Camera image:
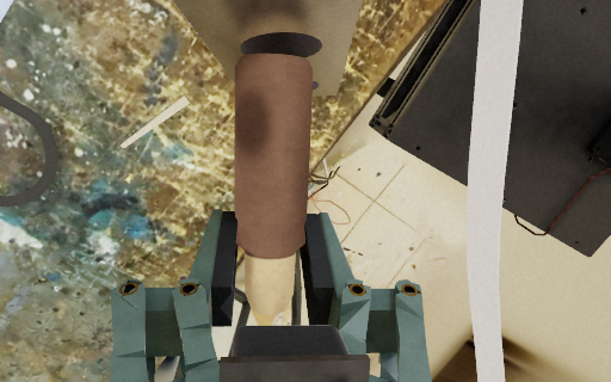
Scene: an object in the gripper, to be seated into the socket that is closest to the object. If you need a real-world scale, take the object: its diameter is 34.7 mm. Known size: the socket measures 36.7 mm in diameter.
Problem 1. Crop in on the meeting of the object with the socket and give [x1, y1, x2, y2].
[20, 0, 400, 380]
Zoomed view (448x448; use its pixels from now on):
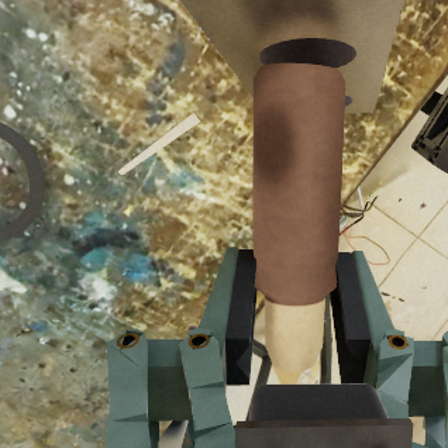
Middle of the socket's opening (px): (307, 56)
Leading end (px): (300, 69)
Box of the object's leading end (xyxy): [257, 62, 341, 76]
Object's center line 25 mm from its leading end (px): (298, 136)
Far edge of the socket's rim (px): (308, 72)
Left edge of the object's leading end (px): (257, 67)
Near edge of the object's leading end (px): (298, 62)
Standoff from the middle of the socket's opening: 4.8 mm
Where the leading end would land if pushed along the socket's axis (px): (299, 57)
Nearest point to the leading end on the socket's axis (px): (308, 69)
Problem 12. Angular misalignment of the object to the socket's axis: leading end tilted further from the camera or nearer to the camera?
Nearer
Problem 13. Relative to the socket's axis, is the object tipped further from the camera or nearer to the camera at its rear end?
Further
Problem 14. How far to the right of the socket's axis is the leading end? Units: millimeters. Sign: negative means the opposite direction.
-3.2
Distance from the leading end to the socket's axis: 3.2 mm
